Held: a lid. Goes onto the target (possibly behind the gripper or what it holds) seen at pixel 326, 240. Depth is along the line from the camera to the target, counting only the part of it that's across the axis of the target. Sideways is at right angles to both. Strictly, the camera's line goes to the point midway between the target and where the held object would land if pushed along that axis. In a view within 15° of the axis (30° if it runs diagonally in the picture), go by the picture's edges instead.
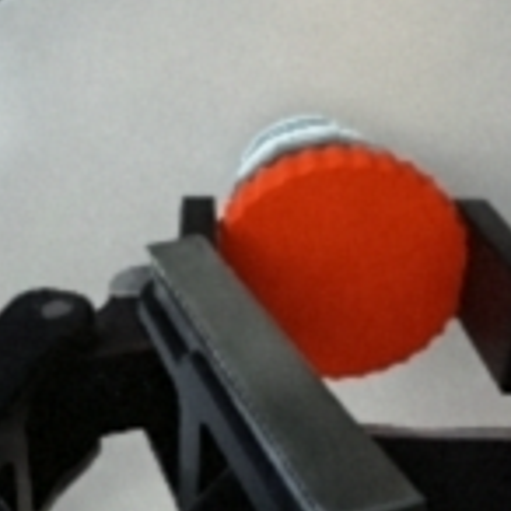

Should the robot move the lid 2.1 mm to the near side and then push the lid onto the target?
Not yet. Swing the lid's tail end 13° to the near side, pivoting on its leading end. Then make that move, and push it straight on.
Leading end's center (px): x=332, y=259
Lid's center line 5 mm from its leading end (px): x=336, y=272
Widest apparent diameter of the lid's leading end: 256 px
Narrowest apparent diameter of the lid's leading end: 214 px
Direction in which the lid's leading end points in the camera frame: [0.05, -0.42, 0.90]
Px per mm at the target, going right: 4.8
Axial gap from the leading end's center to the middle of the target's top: 6.7 mm
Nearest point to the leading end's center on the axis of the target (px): x=330, y=249
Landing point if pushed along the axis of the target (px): x=329, y=249
